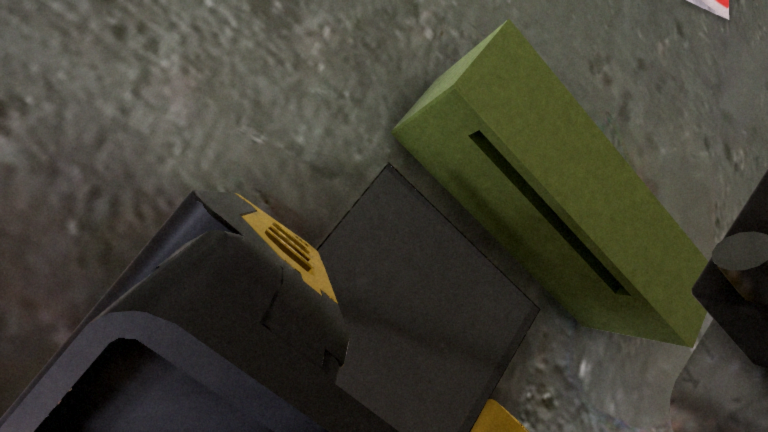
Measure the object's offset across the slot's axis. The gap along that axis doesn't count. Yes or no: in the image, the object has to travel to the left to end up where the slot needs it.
No

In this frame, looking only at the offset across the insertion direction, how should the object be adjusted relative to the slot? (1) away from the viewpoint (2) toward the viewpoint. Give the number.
2

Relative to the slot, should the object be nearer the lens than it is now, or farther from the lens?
Nearer

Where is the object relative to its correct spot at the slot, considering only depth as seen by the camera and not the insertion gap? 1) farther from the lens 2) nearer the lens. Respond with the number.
1
